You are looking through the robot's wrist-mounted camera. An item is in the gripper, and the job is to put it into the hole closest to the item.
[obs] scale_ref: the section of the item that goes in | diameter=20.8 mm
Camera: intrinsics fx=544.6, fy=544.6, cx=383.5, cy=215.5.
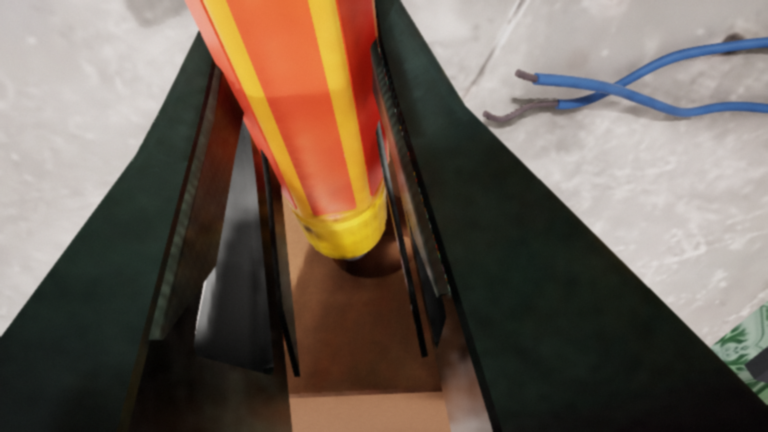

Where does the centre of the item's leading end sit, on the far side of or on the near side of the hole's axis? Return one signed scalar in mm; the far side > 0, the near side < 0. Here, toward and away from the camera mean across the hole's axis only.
-1.3
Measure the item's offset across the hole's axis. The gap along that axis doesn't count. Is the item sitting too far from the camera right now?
No
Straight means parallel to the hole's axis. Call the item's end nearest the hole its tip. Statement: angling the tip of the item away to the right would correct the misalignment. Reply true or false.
true
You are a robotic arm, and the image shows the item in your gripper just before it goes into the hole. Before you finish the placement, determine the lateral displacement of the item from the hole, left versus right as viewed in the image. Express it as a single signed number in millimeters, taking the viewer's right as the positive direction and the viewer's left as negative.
-6.8 mm
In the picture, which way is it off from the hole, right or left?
left
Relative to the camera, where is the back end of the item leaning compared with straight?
Toward the camera
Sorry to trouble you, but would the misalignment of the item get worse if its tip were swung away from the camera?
Yes
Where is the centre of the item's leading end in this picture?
(352, 243)
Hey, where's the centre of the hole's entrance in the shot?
(375, 233)
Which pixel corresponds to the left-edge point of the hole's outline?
(328, 250)
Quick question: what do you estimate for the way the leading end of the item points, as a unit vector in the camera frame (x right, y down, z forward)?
[0.07, 0.44, 0.89]
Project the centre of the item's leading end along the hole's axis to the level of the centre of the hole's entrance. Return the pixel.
(353, 246)
